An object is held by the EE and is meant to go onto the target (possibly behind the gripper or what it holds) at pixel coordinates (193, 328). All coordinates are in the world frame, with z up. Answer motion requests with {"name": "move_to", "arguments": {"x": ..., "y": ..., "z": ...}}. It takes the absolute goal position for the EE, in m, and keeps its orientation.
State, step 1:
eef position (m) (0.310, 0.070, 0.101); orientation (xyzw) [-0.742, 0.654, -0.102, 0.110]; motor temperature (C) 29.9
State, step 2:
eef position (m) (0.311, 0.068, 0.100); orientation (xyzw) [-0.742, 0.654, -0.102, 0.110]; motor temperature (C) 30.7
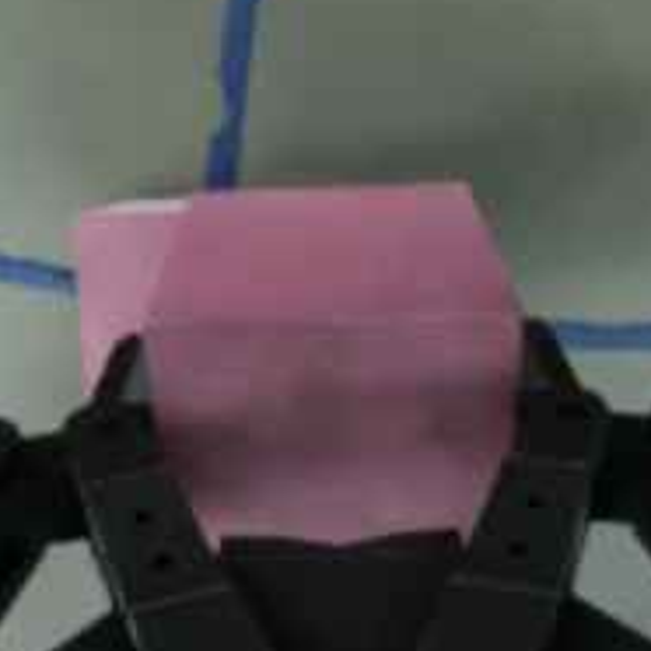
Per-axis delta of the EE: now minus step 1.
(0.001, -0.002, -0.001)

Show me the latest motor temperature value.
30.7 C
